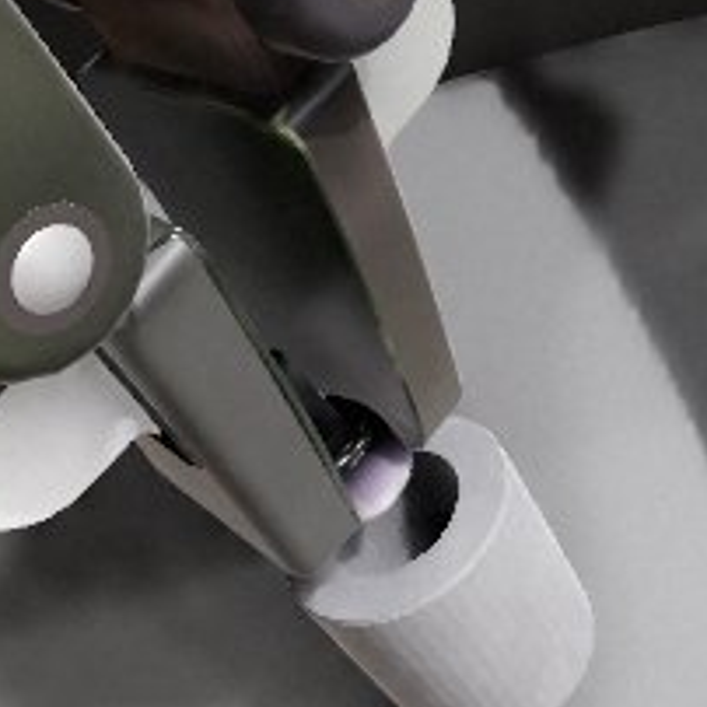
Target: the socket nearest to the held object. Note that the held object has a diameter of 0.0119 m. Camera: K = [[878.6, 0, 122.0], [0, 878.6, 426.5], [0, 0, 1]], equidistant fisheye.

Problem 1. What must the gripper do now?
Swing the held object's back end 3° right and 4° to the near side, pivoting on its leading end. Shift the held object 1.8 mm to the near side. Then slide it straight in.
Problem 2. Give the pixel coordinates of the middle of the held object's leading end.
[366, 486]
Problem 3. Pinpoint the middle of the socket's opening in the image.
[389, 510]
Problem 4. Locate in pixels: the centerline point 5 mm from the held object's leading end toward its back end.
[335, 452]
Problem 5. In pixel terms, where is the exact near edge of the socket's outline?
[422, 553]
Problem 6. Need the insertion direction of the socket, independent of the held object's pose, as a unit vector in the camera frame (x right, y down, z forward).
[0.63, 0.65, 0.43]
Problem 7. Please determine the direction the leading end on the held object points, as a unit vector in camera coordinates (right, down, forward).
[0.69, 0.64, 0.35]
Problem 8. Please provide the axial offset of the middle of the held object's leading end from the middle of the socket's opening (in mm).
2.5
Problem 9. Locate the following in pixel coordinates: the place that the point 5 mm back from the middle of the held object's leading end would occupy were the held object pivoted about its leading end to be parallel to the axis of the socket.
[339, 452]
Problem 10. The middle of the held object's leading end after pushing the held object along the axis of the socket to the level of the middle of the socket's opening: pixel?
[379, 502]
